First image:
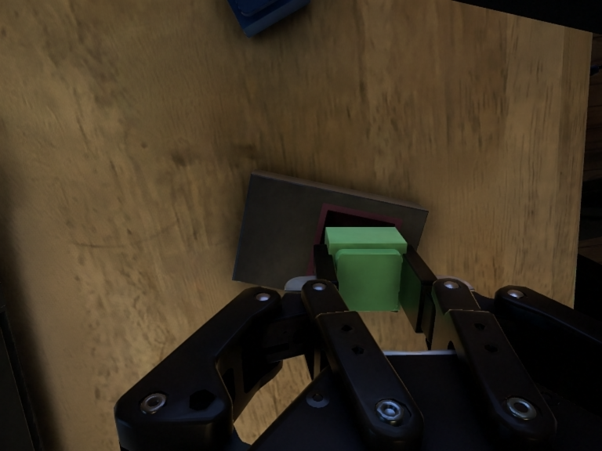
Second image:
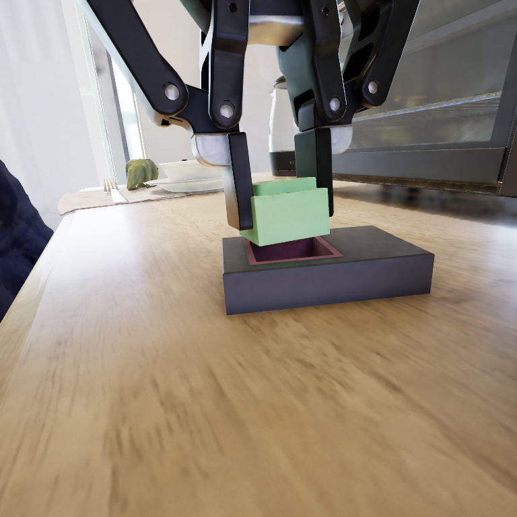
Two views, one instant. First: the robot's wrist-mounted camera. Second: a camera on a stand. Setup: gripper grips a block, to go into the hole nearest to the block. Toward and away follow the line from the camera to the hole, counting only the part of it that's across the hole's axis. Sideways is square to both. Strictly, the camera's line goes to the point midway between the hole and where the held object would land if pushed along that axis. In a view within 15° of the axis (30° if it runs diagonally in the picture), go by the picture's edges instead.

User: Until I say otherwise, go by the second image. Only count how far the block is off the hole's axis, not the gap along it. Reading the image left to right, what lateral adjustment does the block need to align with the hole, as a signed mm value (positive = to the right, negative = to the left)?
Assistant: +2.7 mm

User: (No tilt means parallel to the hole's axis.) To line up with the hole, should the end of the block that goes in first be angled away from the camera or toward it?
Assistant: away

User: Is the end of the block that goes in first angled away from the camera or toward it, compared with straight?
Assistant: toward

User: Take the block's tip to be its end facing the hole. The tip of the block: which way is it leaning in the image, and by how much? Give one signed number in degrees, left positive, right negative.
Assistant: -3°

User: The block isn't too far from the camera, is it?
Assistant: Yes, it is.

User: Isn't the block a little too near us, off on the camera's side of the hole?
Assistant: No
